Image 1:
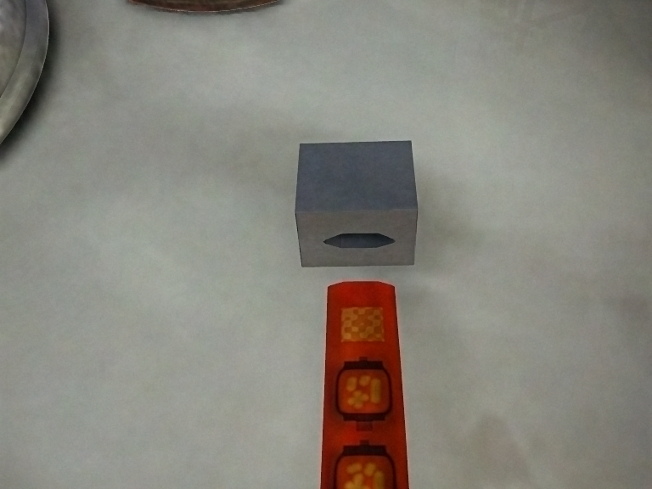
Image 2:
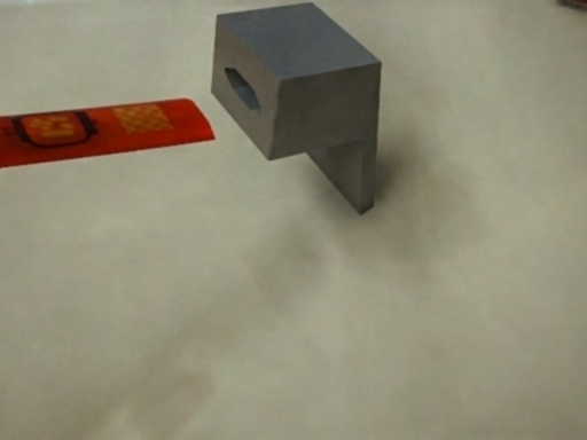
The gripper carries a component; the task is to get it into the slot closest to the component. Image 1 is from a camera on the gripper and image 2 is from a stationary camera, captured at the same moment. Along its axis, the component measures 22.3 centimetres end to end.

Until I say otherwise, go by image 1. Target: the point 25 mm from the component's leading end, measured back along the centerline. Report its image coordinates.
[362, 344]
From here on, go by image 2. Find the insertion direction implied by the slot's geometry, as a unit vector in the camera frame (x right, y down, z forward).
[0.86, -0.24, 0.46]
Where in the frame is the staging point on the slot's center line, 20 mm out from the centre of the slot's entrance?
[181, 100]
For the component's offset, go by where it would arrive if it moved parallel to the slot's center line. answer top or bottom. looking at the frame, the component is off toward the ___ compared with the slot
bottom
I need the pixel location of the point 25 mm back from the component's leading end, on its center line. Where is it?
[119, 126]
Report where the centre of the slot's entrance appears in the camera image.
[242, 89]
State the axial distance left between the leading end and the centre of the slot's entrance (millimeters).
13.6 mm
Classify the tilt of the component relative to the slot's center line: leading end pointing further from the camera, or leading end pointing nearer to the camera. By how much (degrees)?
further, 3°
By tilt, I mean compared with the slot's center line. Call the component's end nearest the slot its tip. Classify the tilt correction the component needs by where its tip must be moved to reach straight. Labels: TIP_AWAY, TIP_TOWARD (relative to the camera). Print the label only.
TIP_TOWARD
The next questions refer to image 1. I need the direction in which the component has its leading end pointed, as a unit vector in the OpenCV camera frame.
[0.02, -0.68, 0.73]
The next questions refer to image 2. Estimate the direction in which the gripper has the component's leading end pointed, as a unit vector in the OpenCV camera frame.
[0.84, -0.17, 0.52]
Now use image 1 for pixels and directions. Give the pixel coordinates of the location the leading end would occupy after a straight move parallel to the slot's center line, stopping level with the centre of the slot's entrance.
[360, 254]
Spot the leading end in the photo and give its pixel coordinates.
[360, 285]
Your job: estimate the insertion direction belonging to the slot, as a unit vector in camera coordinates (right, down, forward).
[0.02, -0.74, 0.67]
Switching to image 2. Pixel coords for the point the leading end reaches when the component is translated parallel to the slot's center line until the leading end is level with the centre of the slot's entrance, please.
[240, 109]
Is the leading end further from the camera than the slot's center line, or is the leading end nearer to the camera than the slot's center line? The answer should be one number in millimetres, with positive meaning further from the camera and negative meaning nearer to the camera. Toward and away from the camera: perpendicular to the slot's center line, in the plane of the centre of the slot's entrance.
4.0
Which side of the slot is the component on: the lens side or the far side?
the far side
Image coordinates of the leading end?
[200, 117]
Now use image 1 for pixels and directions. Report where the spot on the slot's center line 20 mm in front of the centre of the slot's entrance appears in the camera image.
[360, 287]
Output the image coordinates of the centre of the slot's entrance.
[359, 240]
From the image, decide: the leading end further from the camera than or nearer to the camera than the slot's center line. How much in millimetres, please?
further, 7.0 mm
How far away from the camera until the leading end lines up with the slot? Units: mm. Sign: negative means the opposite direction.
-7.0
